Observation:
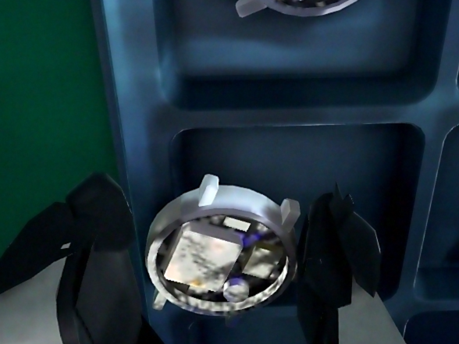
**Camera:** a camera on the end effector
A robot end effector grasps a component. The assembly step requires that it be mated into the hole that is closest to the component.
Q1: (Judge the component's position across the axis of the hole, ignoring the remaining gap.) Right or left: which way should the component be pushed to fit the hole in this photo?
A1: It should be pushed to the right.
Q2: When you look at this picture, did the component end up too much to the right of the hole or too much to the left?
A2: left
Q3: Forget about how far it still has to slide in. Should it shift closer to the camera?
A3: No
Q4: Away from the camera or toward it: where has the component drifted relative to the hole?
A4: Toward it
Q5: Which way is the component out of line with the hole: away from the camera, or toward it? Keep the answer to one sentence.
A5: It is out of line toward the camera.
